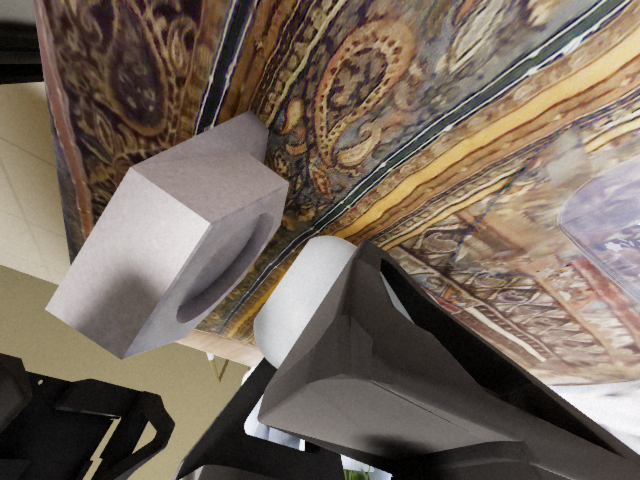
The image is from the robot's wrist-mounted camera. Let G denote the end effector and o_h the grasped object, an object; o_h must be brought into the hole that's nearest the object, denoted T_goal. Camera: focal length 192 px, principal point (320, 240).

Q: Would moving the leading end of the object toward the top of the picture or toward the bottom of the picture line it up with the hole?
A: Down

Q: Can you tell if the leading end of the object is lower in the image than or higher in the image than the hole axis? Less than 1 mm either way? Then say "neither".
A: Higher
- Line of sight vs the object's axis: 90°

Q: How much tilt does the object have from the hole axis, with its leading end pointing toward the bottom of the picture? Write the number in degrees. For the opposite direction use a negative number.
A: 1

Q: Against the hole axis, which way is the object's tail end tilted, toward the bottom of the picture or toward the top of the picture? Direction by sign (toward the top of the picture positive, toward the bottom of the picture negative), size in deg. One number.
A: 1
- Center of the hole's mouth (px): (234, 264)

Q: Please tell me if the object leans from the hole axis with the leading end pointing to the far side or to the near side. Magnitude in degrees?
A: 0°
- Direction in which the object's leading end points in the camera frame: [-0.82, -0.57, -0.04]
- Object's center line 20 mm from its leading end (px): (315, 298)
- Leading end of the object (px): (283, 277)
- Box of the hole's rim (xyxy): [176, 212, 273, 323]
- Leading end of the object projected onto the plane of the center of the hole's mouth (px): (244, 249)

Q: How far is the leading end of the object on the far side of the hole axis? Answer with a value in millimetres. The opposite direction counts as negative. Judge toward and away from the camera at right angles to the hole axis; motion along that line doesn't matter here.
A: -5

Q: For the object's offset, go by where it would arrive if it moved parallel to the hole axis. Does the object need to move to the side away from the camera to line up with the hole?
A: Yes
